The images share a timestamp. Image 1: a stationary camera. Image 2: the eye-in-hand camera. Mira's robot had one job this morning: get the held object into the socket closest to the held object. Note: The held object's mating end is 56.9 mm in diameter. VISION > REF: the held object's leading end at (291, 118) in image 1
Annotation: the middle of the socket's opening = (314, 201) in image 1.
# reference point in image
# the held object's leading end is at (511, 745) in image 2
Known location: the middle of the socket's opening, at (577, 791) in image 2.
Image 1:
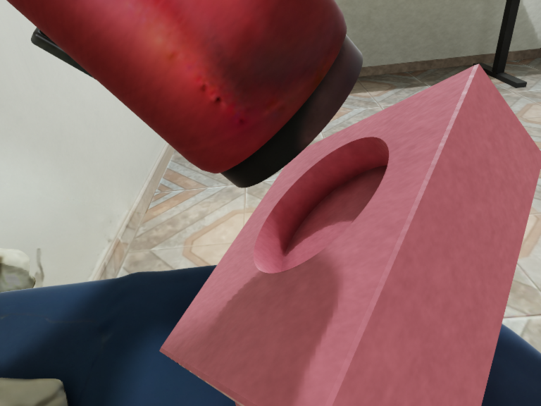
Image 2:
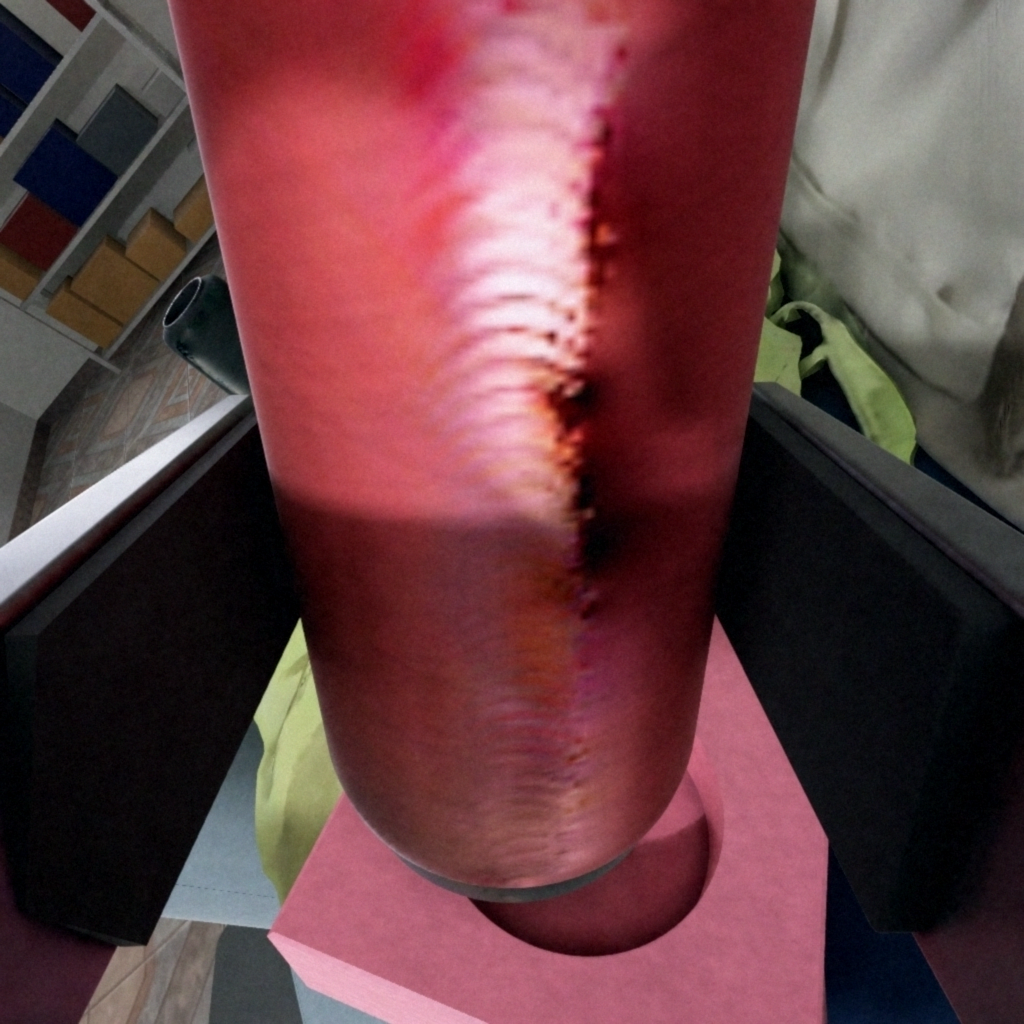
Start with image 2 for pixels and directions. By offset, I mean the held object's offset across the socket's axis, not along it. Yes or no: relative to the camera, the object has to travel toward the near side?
No
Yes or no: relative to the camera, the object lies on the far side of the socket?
No
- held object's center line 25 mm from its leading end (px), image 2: (509, 651)
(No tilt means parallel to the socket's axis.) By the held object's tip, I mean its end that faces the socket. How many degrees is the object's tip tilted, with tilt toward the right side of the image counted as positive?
2°
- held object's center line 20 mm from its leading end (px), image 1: (240, 68)
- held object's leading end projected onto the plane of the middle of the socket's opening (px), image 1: (347, 177)
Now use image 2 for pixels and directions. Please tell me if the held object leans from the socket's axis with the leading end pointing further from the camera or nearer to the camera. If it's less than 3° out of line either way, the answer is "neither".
nearer
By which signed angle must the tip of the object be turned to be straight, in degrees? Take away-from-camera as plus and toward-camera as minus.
+5°
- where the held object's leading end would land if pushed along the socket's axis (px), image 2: (510, 807)
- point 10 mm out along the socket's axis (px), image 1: (293, 180)
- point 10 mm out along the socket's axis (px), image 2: (581, 769)
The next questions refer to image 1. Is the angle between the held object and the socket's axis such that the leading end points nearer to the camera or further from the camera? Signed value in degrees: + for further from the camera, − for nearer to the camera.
5
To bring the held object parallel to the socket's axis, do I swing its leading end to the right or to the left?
left
